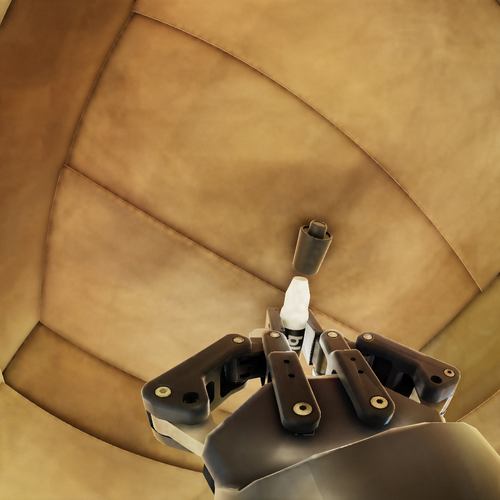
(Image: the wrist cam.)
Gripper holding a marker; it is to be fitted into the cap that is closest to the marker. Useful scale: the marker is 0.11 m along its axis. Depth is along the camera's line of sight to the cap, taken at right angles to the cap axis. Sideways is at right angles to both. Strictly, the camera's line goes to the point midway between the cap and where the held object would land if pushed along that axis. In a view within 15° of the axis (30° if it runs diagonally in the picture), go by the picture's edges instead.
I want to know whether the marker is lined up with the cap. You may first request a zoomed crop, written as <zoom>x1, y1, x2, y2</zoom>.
<zoom>240, 250, 370, 380</zoom>
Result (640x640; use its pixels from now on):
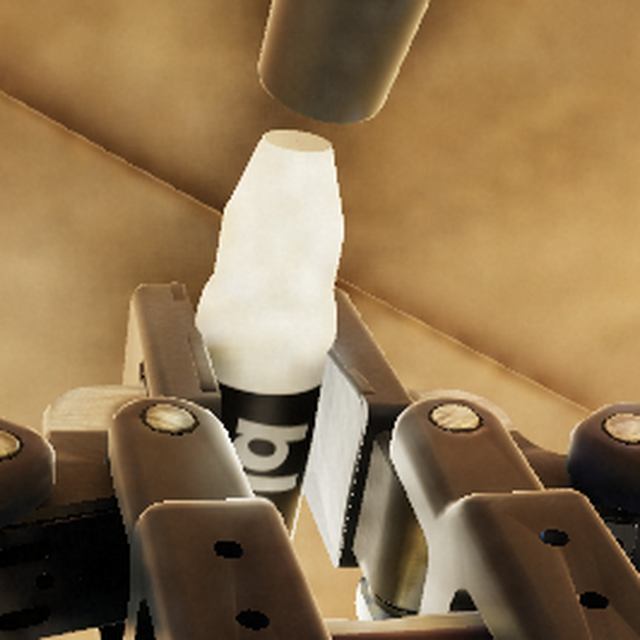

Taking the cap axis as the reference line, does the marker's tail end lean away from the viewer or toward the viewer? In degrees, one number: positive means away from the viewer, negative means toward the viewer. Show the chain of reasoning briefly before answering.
Leading end at (297, 140)
30 mm back along its center line: (257, 370)
If it were straight, that would be at (230, 327)
The difference has a component of 39.5 px toward the viewer
At about 5.22 px/mm, that's 39.5 / 5.22 = 7.6 mm
Its tail end leans asin(7.6 / 30) = 15° that way, so its leading end points away from the viewer
Answer: -15

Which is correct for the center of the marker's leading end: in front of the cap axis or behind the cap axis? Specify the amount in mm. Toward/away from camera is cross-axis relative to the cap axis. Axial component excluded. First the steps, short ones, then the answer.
Leading end at (297, 140), cap at (320, 85)
Gap along the axis ≈ 5.1 mm
Pushed straight in, it lands at (309, 104)
Its miss has a component of 21.6 px toward the viewer
Scale that way ≈ 4.29 px/mm
Offset = 21.6 / 4.29 = 5.0 mm
Answer: 5.0 mm in front

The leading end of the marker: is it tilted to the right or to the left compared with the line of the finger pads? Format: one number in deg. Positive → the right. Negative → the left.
2

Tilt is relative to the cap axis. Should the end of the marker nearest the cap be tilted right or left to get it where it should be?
right

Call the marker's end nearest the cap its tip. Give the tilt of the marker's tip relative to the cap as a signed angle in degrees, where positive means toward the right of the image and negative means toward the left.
-10°
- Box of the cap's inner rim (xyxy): [259, 52, 379, 121]
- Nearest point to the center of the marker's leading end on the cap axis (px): (308, 120)
